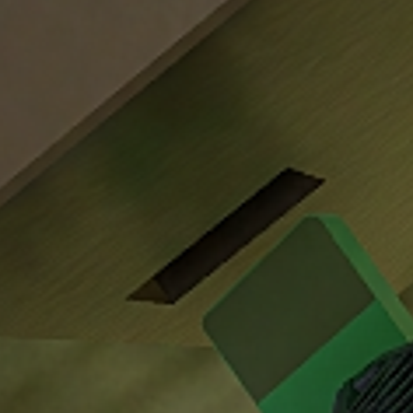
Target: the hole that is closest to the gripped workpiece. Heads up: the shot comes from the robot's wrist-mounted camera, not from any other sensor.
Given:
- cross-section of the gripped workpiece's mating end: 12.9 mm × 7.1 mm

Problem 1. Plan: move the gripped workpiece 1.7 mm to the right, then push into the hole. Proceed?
No. That move goes the wrong way. Tilt the gripped workpiece's tail end 6.3 degrees nearer to the camera, pivoting on its leading end. Shift the gripped workpiece 1.7 mm to the left. Then push it straight in.

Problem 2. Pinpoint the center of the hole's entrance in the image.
(227, 238)

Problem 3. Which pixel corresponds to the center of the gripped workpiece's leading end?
(264, 253)

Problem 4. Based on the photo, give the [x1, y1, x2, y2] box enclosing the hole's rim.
[123, 166, 326, 304]

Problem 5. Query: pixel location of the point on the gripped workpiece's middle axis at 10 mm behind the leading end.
(337, 355)

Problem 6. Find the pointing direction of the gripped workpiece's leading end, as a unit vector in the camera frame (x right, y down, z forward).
[-0.58, -0.81, 0.06]

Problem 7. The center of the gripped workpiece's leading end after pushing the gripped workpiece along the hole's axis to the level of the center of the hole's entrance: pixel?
(244, 225)
